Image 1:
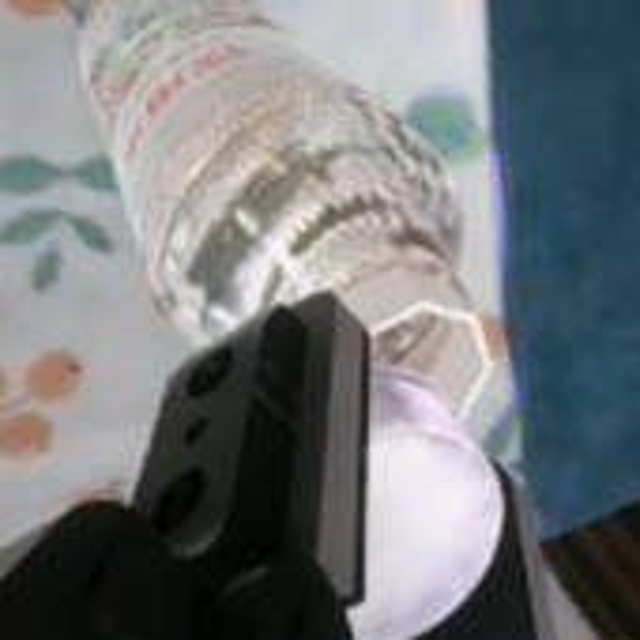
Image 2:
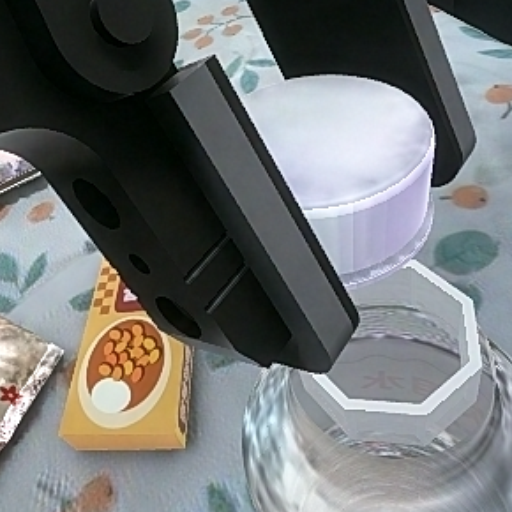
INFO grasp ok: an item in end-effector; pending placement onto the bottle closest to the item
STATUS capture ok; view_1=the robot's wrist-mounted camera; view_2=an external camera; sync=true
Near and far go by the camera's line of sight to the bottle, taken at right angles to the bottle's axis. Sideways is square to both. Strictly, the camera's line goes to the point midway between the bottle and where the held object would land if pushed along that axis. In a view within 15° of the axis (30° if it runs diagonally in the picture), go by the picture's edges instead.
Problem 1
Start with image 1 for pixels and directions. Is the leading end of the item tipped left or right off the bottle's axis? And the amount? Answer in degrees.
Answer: 0 degrees
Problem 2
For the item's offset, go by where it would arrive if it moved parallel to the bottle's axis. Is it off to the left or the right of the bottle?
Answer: left
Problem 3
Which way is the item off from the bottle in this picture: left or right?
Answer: left
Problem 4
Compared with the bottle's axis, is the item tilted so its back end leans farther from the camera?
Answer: No
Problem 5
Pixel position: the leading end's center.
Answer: [350, 474]
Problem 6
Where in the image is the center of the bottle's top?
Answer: [414, 379]
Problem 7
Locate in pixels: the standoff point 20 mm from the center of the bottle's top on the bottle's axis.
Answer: [481, 471]
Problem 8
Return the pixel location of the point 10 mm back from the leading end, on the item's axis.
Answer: [376, 525]
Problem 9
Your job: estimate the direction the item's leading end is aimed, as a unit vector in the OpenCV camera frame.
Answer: [-0.31, -0.26, 0.92]
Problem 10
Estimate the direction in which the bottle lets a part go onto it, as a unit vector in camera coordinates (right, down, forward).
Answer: [-0.36, -0.34, 0.87]
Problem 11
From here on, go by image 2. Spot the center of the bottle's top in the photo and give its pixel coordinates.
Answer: [381, 328]
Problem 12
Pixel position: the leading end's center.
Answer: [314, 209]
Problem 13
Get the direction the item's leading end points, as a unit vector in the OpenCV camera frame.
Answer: [0.22, 0.73, 0.65]
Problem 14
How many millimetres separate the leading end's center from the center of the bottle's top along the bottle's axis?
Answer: 12 mm
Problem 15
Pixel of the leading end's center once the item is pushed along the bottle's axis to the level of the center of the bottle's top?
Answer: [324, 260]
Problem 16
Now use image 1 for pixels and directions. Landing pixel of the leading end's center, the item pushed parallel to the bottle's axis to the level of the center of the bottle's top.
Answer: [320, 415]
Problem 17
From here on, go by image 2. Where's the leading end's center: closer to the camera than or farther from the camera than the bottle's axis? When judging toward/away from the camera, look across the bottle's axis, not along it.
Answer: Farther
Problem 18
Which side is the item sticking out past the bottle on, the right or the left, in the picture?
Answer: left
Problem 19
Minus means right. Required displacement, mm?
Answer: -7 mm
